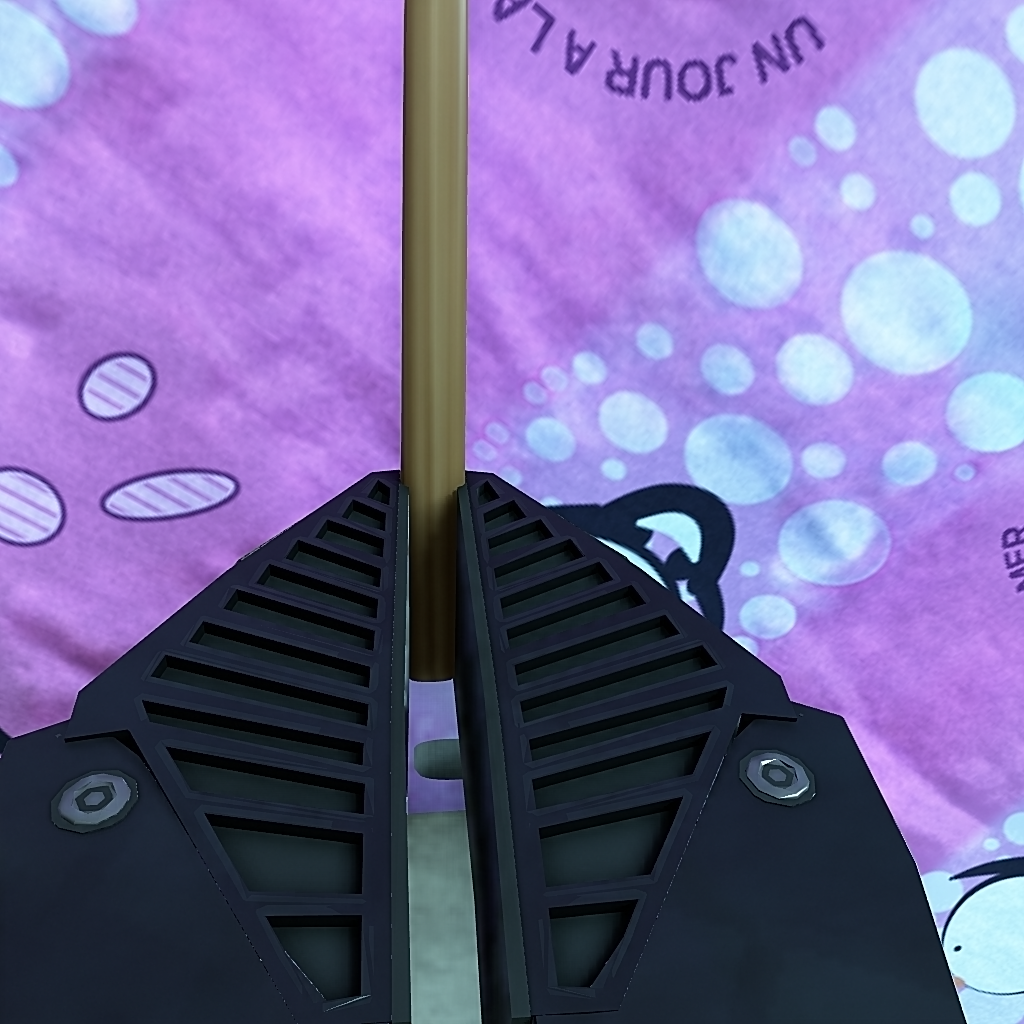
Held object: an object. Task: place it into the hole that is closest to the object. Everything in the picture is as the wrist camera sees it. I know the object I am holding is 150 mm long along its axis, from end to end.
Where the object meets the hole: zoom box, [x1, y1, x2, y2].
[250, 480, 610, 840]
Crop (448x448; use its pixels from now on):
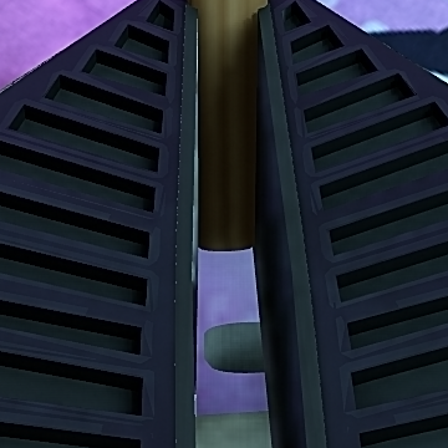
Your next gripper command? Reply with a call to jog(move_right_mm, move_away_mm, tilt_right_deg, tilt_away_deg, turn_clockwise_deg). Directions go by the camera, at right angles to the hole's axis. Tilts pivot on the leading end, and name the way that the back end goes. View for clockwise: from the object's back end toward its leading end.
jog(2.9, -0.4, 0, -4, 0)
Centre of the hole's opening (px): x=253, y=346
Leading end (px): x=225, y=243
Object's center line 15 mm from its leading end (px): x=226, y=105
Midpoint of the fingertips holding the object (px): x=226, y=117
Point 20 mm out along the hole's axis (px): x=256, y=182
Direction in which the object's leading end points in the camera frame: [-0.04, 0.93, 0.36]
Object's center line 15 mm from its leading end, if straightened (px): x=226, y=110
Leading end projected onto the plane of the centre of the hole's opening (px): x=225, y=344
